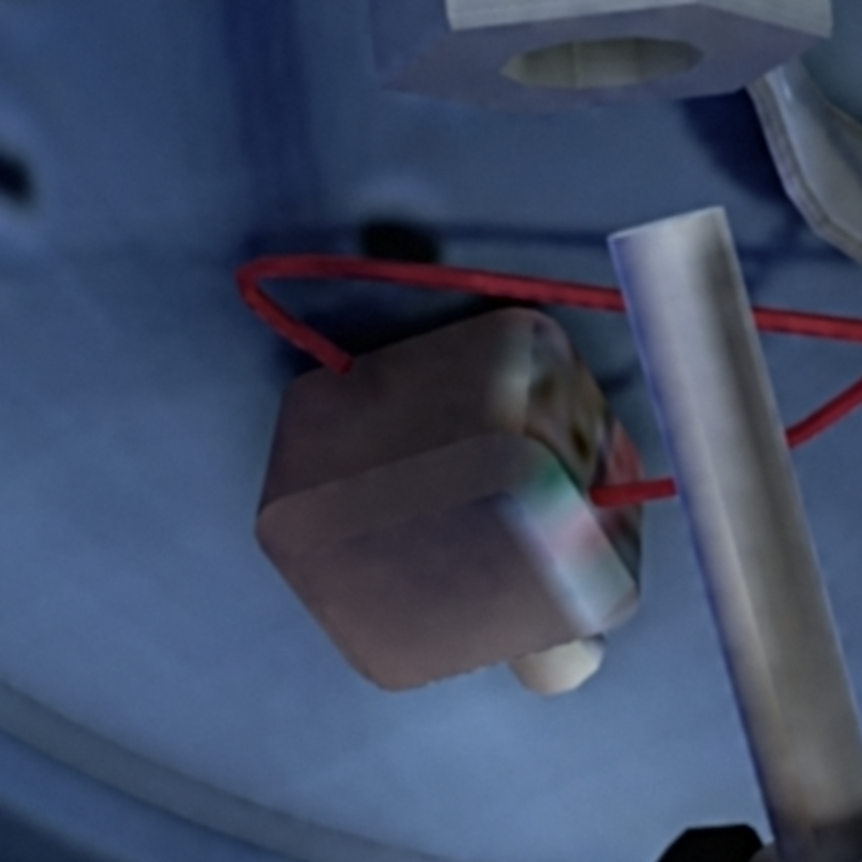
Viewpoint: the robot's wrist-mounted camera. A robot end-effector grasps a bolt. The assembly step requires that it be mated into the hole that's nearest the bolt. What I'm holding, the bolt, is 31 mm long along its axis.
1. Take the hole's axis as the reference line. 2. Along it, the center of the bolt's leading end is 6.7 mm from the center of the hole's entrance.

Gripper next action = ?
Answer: Tilt the bolt's back end 10 degrees left and 12 degrees closer to the camera, pivoting on its leading end. Move the bolt 2 mm left. Then push it straight in.
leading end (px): [665, 222]
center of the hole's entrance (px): [603, 63]
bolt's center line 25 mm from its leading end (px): [824, 806]
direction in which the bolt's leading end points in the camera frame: [-0.26, -0.96, -0.12]
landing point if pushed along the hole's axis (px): [650, 59]
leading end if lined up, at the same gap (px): [618, 226]
